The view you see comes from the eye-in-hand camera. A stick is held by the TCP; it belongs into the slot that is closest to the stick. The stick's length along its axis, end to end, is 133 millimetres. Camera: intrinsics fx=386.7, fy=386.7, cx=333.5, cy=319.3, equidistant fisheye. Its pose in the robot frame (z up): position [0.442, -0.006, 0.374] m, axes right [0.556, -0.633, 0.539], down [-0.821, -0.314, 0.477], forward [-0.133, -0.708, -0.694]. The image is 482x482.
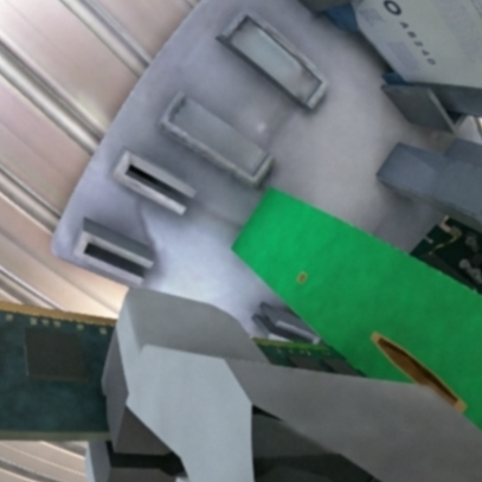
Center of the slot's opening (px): (414, 369)
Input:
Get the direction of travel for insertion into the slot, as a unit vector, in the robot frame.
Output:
[0.00, -1.00, 0.00]
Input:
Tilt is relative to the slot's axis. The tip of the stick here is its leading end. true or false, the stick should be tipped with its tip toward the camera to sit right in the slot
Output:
true
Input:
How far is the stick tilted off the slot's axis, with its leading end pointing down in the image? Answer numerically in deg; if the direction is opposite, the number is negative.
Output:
-10
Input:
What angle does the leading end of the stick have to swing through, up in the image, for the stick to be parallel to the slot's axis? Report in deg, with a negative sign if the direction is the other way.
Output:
-10
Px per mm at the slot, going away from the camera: 3.1
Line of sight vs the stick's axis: 33°
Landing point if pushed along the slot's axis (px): (369, 378)
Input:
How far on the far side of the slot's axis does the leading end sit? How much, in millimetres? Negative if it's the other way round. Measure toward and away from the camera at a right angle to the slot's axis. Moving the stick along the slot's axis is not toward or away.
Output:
+13.1
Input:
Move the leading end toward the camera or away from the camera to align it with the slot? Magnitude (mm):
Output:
13.1 mm toward
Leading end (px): (364, 376)
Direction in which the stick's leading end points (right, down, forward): [0.61, 0.12, 0.78]
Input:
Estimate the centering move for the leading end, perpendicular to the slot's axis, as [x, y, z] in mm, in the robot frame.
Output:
[10.5, 0.0, 10.5]
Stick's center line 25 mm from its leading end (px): (306, 375)
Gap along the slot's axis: 3.0 mm
